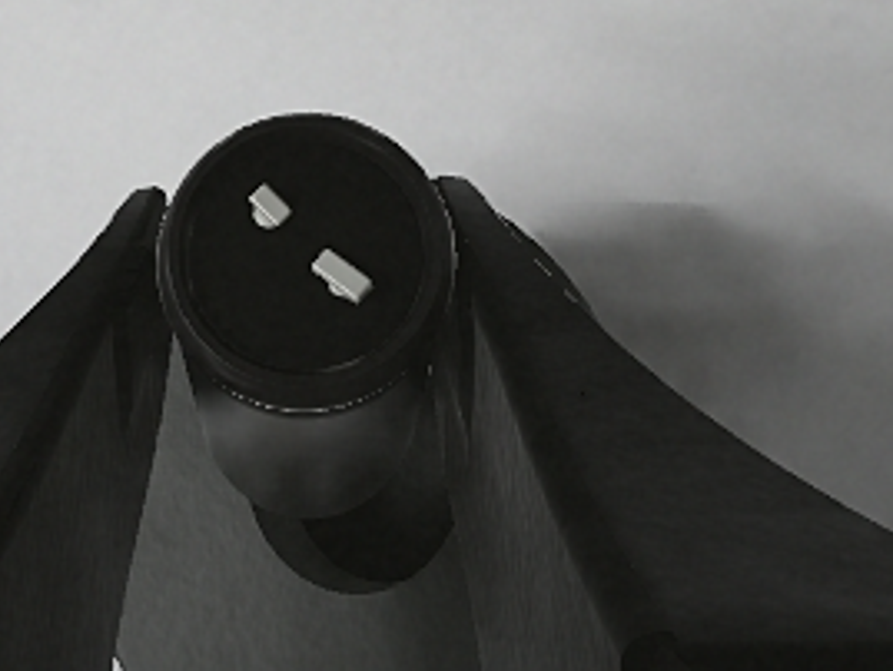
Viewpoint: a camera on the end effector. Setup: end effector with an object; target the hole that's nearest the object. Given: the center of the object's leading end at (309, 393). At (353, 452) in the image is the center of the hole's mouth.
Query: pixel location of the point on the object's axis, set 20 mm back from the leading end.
(308, 334)
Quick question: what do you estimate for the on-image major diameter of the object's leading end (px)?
237
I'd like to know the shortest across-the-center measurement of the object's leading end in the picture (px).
214
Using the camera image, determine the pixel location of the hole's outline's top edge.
(351, 328)
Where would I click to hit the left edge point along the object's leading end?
(202, 389)
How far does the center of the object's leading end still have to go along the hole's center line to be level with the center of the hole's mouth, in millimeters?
Hard to tell from nearly end-on: roughly 0 to 8 mm. A look from the side would settle it.
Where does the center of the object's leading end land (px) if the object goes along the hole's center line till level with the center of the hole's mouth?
(314, 396)
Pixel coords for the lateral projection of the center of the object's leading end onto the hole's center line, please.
(348, 450)
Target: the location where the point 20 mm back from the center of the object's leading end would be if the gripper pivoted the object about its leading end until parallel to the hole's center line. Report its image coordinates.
(273, 373)
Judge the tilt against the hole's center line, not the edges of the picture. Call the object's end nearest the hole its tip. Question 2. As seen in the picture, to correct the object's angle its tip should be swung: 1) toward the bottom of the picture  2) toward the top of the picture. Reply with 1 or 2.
2
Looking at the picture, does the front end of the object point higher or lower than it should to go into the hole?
lower
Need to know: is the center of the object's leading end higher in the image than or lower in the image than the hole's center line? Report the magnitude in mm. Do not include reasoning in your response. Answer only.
6 mm higher
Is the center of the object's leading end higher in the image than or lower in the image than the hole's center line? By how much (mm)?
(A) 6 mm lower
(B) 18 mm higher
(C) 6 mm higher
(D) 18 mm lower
C
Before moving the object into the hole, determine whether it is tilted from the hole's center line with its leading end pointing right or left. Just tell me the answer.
left
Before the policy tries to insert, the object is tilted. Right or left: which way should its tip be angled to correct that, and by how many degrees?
Right, 10.8 degrees
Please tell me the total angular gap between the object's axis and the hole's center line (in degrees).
15.7
